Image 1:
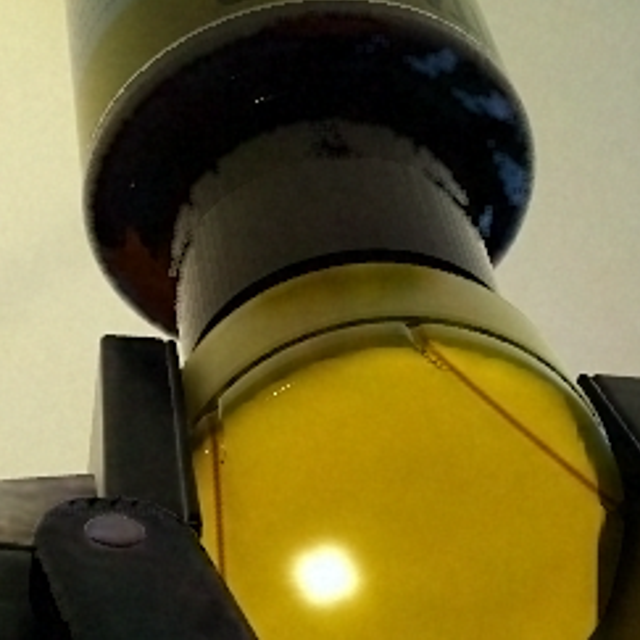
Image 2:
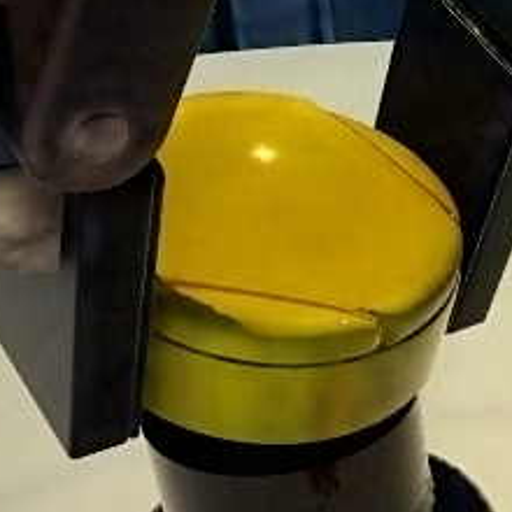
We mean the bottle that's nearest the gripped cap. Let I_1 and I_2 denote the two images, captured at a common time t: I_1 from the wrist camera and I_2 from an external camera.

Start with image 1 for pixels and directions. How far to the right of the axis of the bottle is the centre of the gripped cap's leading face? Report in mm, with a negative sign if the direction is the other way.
0
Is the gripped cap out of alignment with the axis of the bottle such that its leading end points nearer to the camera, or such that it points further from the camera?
Further
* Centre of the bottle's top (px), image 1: (349, 368)
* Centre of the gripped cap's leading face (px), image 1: (366, 452)
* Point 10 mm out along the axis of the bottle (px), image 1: (368, 445)
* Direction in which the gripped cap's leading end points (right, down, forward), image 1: [0.02, -0.37, 0.93]
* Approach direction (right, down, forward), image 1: [-0.03, -0.65, 0.76]
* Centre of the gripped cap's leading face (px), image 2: (267, 313)
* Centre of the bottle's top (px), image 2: (281, 393)
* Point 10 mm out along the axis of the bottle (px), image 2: (267, 319)
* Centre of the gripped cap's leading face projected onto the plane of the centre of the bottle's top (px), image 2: (282, 391)
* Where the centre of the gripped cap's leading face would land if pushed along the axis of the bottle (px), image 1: (346, 370)
